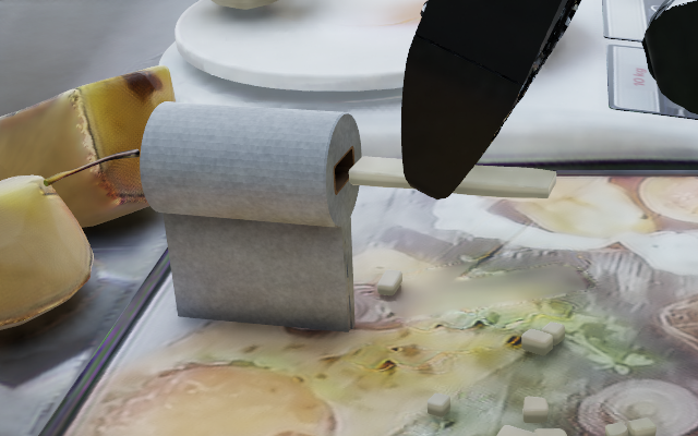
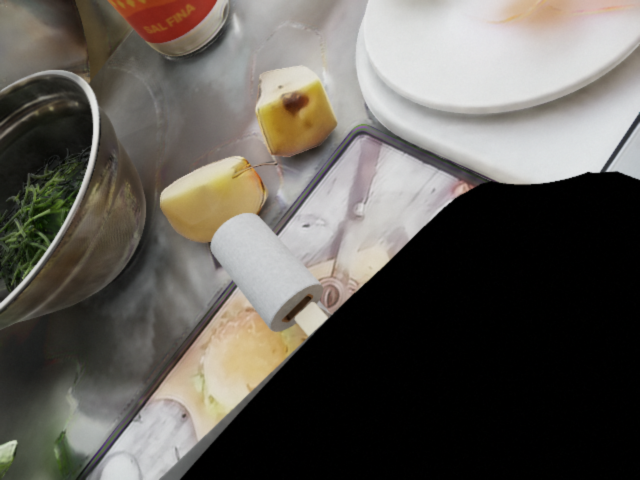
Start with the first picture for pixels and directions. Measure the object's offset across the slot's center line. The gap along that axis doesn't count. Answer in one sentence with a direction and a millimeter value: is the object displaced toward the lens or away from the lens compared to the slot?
It is displaced 1.6 mm away from the lens.
